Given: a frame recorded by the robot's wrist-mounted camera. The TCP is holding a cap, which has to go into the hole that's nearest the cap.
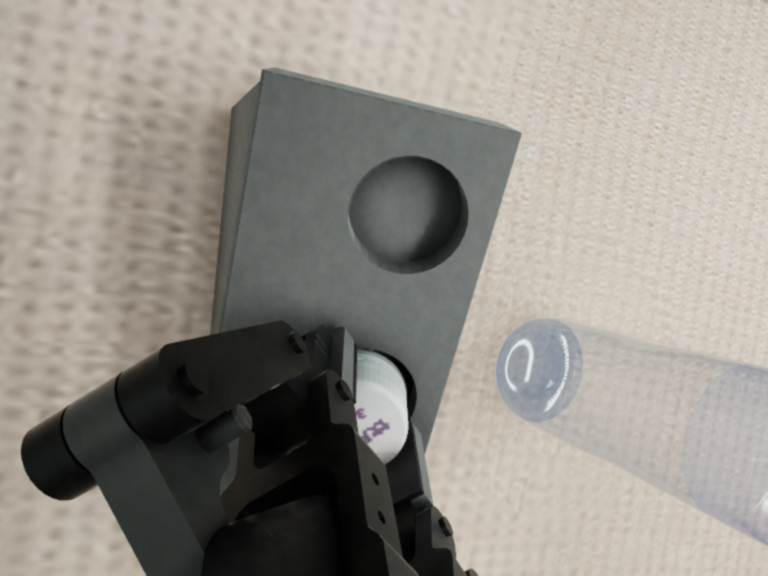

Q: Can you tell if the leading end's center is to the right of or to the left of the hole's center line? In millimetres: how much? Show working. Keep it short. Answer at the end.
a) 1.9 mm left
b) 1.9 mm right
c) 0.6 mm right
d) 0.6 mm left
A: Leading end at [355, 394], hole at [362, 398]
Gap along the axis ≈ 3.5 mm
Pushed straight in, it lands at [355, 389]
Its miss has a component of 6.1 px to the left
Scale that way ≈ 3.18 px/mm
Offset = 6.1 / 3.18 = 1.9 mm
Answer: a
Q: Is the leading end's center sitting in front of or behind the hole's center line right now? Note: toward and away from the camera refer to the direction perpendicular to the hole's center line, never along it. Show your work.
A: Leading end at [355, 394], hole at [362, 398]
Gap along the axis ≈ 3.5 mm
Pushed straight in, it lands at [355, 389]
Its miss has a component of 9.5 px toward the viewer
Scale that way ≈ 2.8 px/mm
Offset = 9.5 / 2.8 = 3.4 mm
Answer: In front
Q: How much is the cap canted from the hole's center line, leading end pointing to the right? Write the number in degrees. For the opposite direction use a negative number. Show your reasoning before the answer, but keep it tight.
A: Leading end at [355, 394]
10 mm back along its center line: [355, 411]
If it were straight, that would be at [356, 411]
The difference has a component of 0.5 px to the left
At about 3.41 px/mm, that's 0.5 / 3.41 = 0.1 mm
Its tail end leans asin(0.1 / 10) = 1° that way, so its leading end points to the right
Answer: +1
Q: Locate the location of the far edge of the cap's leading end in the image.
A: [357, 438]
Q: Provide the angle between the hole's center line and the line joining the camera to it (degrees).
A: 30
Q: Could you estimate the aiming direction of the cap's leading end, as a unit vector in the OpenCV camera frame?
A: [-0.04, -0.35, 0.94]
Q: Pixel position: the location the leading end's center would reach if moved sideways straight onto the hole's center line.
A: [362, 404]
